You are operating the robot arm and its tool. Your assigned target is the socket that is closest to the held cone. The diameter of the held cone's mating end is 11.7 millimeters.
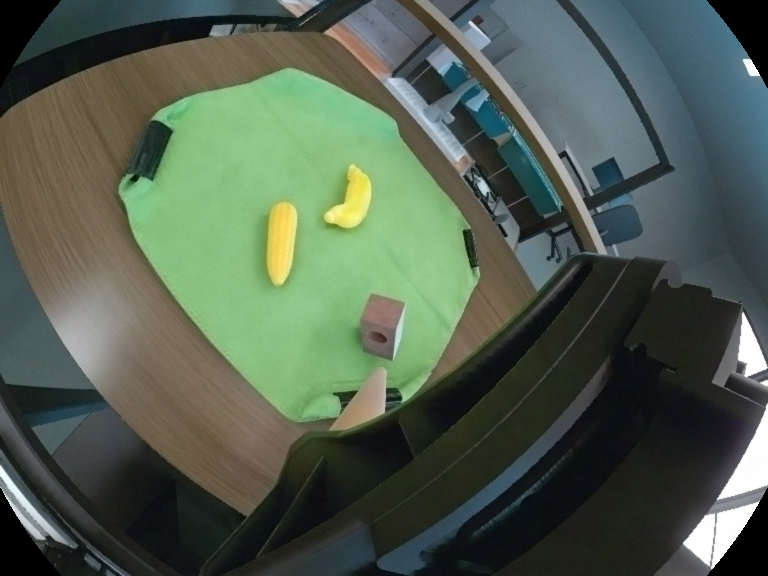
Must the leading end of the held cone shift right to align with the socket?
no
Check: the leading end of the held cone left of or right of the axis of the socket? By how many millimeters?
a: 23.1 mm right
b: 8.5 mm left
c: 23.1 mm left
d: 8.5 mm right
d
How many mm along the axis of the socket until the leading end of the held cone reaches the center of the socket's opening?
21.3 mm
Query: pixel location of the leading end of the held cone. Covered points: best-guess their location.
[382, 368]
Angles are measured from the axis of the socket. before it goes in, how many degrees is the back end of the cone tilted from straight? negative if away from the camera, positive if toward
+17°
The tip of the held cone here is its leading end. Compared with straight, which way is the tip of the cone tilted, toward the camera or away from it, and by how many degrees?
Away from the camera, 17°
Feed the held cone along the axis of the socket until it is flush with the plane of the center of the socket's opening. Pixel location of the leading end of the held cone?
[394, 334]
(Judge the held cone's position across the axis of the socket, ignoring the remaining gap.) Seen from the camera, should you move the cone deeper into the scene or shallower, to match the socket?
Deeper
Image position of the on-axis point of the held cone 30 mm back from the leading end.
[364, 415]
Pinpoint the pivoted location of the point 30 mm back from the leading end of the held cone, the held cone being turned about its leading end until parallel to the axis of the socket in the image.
[362, 420]
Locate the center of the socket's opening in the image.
[377, 337]
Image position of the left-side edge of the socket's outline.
[367, 333]
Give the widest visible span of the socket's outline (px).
21 px
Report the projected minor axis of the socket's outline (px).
9 px
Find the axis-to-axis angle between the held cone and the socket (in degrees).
17°
